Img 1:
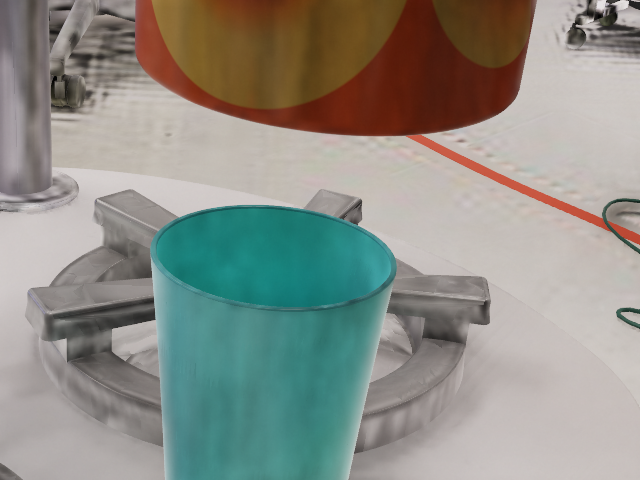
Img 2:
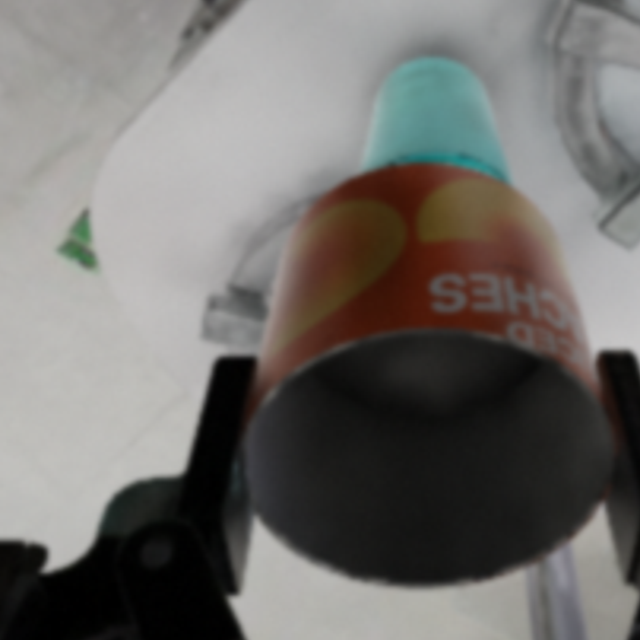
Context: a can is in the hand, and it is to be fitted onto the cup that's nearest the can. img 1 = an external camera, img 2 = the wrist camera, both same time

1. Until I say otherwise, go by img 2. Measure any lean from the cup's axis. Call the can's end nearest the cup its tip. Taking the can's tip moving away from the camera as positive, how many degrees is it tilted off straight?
4°
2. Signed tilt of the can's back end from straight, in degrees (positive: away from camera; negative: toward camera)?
-4°
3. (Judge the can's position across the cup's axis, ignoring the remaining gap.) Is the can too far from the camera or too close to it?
Too close to the camera, by 13 mm.
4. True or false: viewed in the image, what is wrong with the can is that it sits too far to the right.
False
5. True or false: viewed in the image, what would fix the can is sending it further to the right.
True
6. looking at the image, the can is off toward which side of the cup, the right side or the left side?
the left side
